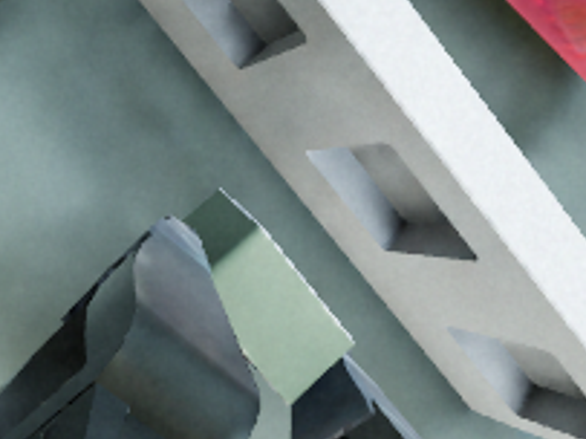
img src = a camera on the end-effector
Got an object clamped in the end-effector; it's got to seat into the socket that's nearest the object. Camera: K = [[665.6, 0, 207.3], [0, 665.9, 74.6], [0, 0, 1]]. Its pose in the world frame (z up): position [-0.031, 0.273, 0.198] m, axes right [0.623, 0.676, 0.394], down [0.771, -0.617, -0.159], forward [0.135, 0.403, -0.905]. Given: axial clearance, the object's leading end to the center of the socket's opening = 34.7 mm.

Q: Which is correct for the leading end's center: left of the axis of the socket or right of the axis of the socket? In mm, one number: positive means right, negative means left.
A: -10.6
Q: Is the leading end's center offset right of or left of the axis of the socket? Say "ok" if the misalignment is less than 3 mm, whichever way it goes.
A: left
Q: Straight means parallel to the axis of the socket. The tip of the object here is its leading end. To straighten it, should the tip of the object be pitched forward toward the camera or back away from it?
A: The tip should be pitched back away from the camera.
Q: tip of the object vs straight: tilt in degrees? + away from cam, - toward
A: -14°
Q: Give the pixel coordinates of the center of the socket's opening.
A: (385, 202)
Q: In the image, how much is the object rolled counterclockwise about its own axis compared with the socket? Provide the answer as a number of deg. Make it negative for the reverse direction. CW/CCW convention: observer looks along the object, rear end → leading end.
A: -5
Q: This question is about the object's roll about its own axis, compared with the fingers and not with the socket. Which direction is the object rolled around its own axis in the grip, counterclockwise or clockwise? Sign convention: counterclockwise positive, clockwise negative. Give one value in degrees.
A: -1
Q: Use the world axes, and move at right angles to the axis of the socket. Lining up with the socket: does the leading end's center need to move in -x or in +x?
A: +x
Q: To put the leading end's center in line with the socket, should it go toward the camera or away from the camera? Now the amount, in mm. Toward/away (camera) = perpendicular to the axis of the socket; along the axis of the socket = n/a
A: away, 9.1 mm
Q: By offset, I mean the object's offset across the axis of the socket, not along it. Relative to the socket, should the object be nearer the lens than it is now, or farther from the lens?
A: Farther
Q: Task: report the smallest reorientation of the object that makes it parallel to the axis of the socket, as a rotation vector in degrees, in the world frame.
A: [-16, 0, 0]
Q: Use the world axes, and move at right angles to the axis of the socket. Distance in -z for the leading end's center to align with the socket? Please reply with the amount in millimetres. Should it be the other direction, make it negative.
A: +3.3
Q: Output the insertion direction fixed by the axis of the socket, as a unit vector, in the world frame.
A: [0.00, 1.00, 0.00]
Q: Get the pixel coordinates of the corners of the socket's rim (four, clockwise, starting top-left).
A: (303, 151), (388, 141), (482, 262), (383, 250)
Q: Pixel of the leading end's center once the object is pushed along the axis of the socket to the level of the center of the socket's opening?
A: (364, 165)
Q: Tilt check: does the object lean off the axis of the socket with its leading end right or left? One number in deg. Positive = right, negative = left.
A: +8
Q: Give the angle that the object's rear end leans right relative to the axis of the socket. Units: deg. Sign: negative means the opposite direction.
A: -8
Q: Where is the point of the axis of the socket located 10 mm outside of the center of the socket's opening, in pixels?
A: (364, 228)
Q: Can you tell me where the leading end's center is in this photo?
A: (282, 259)
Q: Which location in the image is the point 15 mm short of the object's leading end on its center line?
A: (236, 300)
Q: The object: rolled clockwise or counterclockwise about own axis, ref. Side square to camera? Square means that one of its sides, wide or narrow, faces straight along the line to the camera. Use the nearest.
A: clockwise
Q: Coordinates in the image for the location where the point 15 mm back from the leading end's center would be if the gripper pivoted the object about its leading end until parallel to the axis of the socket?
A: (243, 304)
